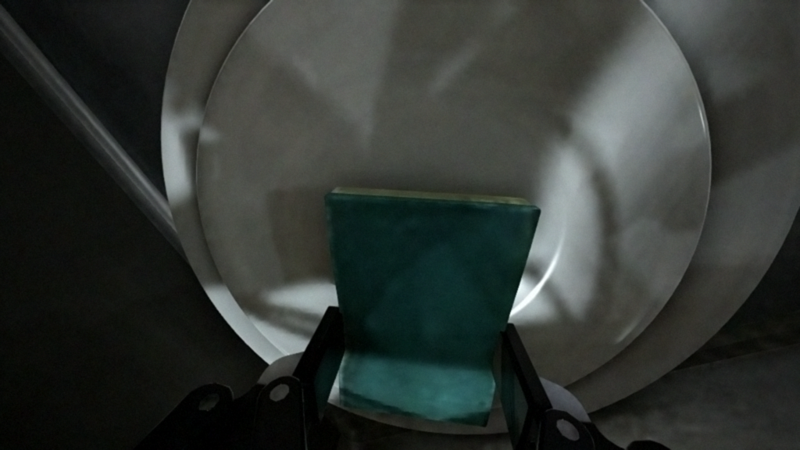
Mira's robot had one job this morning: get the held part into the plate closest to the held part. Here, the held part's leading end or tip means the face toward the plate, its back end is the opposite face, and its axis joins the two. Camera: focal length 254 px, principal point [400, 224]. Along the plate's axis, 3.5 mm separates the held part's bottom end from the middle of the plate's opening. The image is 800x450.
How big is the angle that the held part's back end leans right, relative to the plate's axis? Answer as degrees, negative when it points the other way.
1
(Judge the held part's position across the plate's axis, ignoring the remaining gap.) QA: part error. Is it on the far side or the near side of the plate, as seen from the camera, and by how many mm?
Far side, 29.2 mm
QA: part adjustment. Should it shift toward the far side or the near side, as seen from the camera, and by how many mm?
Near side, 29.2 mm
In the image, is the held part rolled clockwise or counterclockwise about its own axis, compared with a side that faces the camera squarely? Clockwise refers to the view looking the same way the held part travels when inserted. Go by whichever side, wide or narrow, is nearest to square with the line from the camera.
clockwise
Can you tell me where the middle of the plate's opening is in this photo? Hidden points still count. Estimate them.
[423, 251]
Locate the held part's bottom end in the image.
[418, 309]
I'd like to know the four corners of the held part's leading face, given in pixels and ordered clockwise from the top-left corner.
[334, 186], [527, 197], [480, 399], [346, 383]
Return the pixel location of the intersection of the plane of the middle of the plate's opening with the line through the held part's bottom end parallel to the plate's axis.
[419, 304]
